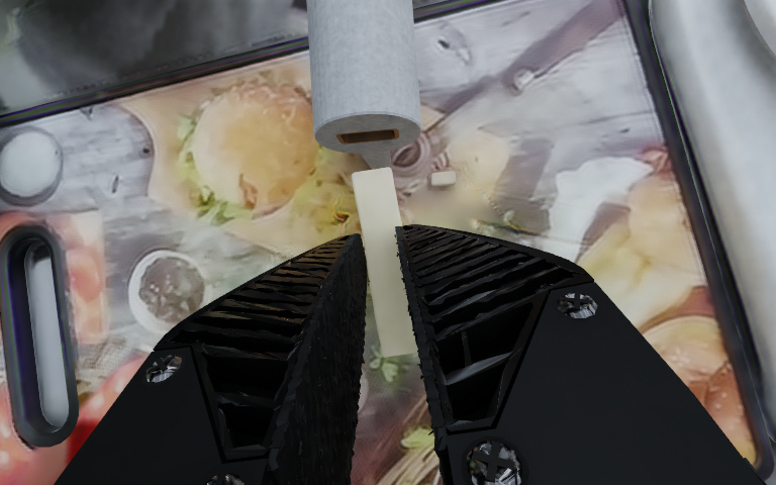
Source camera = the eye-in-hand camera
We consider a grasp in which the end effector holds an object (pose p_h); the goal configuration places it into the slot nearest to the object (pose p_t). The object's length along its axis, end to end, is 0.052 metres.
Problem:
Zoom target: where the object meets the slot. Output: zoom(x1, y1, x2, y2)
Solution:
zoom(240, 90, 470, 320)
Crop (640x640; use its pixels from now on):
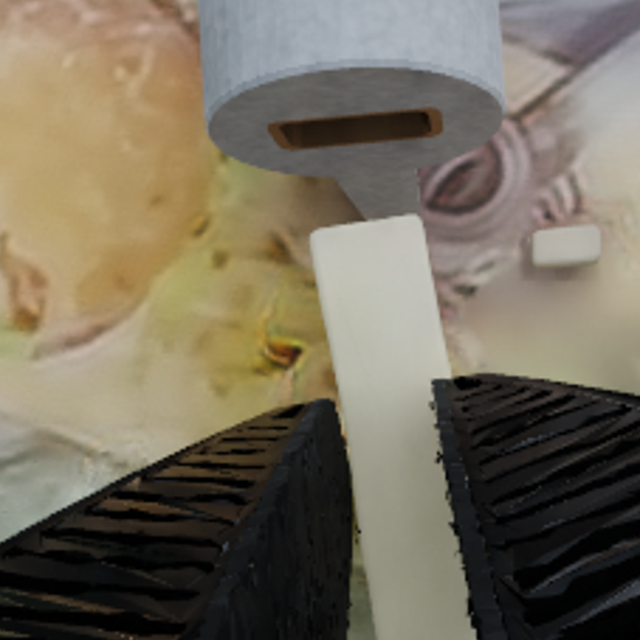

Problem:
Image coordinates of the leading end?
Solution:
(365, 223)

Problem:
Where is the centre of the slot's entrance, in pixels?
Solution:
(357, 130)

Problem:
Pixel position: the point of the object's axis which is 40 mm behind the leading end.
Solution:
(431, 613)

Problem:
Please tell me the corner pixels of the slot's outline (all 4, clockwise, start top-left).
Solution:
(277, 124), (427, 109), (432, 135), (292, 148)

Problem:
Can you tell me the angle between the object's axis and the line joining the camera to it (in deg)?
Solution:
76°

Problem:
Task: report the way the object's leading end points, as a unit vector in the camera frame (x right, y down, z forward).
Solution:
[-0.17, -0.99, 0.04]

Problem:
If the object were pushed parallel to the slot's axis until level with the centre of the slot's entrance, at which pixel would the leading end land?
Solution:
(359, 136)

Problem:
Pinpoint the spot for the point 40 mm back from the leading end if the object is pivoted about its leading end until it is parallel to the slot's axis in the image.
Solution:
(391, 620)

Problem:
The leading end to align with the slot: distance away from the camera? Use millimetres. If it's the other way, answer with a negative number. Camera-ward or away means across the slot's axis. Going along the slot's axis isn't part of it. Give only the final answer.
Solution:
-2

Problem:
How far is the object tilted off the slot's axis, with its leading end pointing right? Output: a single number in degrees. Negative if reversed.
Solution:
-6

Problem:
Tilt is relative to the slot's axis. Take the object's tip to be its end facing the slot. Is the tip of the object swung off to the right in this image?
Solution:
No.

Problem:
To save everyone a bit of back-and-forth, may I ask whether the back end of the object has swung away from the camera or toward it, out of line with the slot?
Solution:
Away

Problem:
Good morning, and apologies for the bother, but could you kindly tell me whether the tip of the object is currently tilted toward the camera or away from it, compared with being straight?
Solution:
Toward
